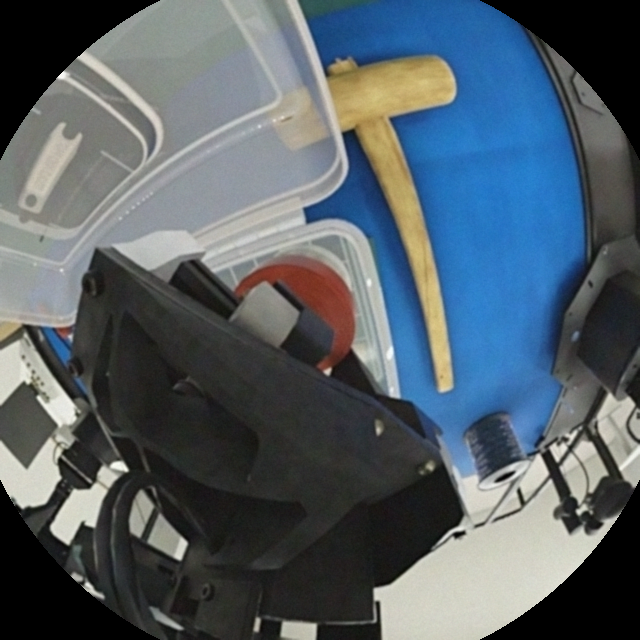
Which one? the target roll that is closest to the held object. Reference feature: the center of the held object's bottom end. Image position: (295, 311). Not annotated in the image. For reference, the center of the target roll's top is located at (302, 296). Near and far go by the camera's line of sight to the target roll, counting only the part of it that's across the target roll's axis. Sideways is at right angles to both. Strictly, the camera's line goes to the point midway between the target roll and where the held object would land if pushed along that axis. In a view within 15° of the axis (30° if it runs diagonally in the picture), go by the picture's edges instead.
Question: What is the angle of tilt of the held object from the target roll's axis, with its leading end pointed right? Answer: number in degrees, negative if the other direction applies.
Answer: 0.4
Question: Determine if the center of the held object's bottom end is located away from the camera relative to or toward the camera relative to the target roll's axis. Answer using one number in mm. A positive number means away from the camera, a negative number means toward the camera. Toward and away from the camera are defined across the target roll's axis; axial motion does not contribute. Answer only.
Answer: -6
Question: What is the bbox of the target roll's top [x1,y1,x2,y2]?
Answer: [255, 248, 351, 337]
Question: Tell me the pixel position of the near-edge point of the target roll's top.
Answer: (320, 252)
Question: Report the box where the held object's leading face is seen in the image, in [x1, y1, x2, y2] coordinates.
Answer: [240, 254, 355, 357]
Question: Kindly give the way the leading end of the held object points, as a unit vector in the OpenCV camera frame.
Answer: [0.13, -0.52, 0.84]
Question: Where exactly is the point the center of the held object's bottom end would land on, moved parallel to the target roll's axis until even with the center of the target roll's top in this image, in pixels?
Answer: (304, 289)
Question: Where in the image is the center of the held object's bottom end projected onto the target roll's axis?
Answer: (293, 319)
